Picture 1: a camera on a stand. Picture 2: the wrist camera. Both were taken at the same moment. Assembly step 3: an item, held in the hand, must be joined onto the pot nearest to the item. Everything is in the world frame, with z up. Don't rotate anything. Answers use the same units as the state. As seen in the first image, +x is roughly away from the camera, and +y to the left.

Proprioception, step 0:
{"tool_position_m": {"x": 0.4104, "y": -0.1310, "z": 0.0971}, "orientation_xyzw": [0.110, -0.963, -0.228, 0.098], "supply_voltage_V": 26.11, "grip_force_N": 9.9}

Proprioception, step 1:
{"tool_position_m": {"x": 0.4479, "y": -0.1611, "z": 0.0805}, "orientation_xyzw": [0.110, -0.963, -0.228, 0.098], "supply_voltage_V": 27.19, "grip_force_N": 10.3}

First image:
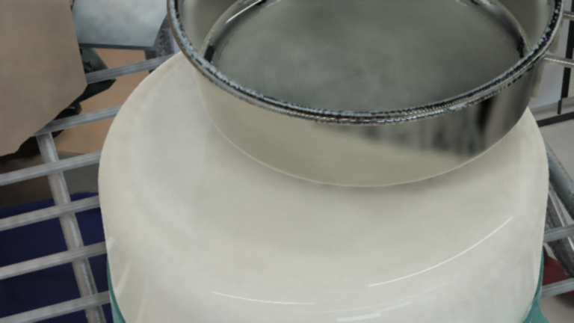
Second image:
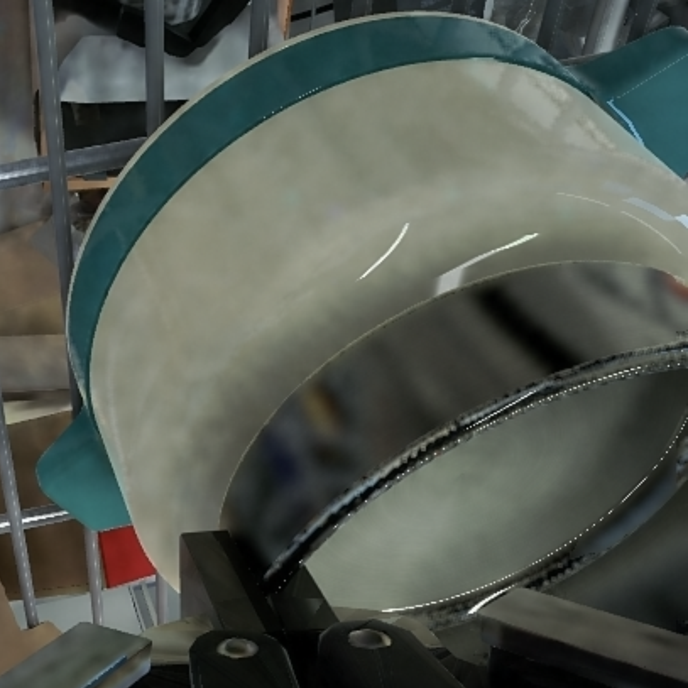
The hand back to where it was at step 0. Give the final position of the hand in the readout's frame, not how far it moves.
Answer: {"x": 0.4104, "y": -0.1310, "z": 0.0971}
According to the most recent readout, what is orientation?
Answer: [0.110, -0.963, -0.228, 0.098]
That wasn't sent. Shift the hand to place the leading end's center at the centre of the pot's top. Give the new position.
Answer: {"x": 0.4368, "y": -0.1480, "z": 0.0689}
